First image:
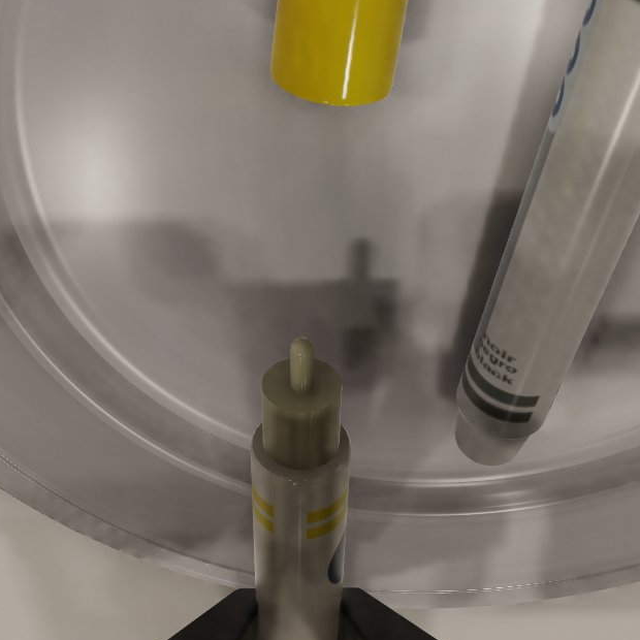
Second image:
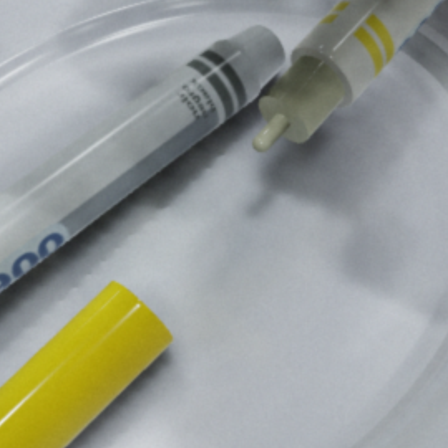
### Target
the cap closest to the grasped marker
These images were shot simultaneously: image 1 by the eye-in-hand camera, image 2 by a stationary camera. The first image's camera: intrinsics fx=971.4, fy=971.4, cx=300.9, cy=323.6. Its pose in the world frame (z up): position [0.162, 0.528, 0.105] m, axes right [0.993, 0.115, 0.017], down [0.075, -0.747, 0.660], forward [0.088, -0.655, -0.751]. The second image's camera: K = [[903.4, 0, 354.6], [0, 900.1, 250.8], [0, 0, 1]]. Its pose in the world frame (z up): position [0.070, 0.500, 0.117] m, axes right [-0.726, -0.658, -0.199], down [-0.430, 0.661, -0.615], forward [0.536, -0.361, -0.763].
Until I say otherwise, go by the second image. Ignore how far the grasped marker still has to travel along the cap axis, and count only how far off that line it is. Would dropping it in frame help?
Yes

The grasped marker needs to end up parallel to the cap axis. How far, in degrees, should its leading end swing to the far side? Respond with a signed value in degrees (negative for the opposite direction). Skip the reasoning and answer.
+5

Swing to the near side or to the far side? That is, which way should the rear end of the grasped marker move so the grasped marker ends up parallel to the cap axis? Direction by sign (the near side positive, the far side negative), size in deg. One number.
+5

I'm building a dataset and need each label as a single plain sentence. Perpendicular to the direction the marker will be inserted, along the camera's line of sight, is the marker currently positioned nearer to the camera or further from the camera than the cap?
It is positioned nearer to the camera.

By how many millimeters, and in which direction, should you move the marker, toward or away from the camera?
6.9 mm away from the camera
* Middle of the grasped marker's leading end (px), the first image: [302, 340]
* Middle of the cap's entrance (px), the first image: [331, 77]
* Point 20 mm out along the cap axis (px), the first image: [310, 221]
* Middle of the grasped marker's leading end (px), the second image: [255, 149]
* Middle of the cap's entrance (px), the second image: [143, 310]
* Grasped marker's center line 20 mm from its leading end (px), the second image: [324, 75]
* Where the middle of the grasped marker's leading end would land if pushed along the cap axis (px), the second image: [118, 278]
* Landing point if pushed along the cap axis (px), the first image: [336, 115]

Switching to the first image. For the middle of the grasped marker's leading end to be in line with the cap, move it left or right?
Left

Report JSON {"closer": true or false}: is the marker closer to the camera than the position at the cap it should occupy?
{"closer": true}

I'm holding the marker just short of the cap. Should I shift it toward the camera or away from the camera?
I should shift it away from the camera.
